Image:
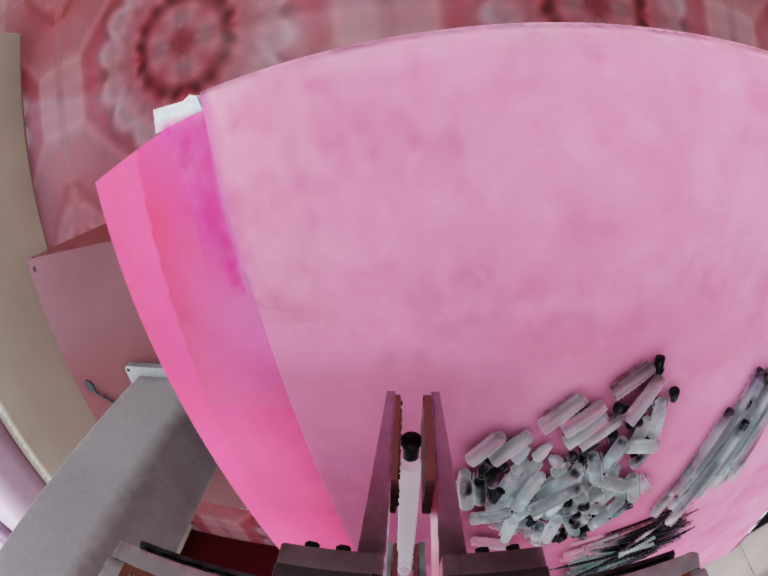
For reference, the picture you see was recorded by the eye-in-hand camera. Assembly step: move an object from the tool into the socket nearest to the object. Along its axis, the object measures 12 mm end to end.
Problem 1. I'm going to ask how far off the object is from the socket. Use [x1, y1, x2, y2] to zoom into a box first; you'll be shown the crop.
[360, 410, 460, 510]
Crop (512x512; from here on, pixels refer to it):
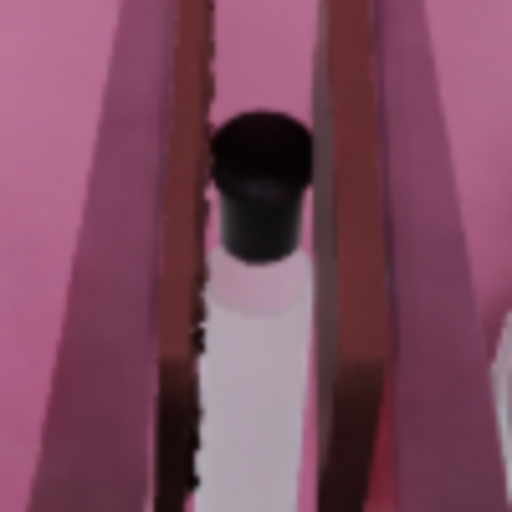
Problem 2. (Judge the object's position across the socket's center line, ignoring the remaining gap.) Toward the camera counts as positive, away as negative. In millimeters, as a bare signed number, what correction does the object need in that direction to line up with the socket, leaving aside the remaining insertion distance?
2.5
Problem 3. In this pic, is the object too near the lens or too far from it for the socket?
Too far
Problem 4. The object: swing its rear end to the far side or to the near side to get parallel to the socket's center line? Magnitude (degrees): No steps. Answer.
3 deg to the far side
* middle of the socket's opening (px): (257, 275)
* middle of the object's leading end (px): (260, 233)
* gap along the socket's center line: 0.27 cm
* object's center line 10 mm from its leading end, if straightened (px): (263, 151)
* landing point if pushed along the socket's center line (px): (259, 253)
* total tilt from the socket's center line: 3 deg
